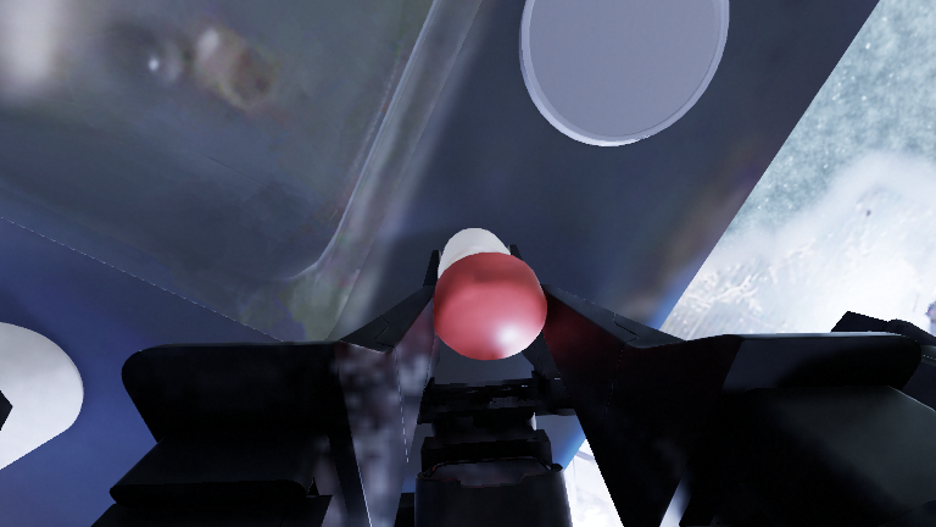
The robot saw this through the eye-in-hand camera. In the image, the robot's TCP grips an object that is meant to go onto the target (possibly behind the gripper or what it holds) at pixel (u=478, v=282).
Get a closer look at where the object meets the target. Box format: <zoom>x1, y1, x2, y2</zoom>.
<zoom>380, 240, 540, 400</zoom>
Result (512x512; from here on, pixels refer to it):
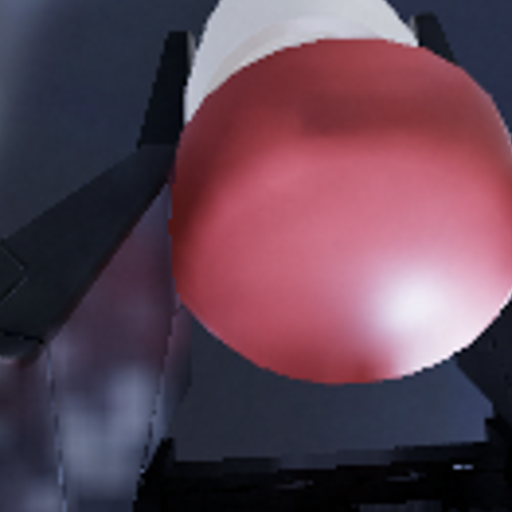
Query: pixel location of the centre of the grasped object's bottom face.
x=341, y=181
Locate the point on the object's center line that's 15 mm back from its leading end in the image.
x=355, y=269
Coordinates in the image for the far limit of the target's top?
x=339, y=245
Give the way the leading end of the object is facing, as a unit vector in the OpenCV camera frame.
[-0.04, -0.55, 0.83]
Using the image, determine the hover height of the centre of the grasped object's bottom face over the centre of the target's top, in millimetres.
17 mm
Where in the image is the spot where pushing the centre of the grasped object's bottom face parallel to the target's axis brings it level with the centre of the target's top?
x=332, y=144
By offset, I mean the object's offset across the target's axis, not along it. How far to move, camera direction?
2 mm toward the camera.
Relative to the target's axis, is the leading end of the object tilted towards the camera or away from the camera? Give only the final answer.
Towards
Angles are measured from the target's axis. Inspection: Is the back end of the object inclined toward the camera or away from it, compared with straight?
The back end is inclined 22° away from the camera.
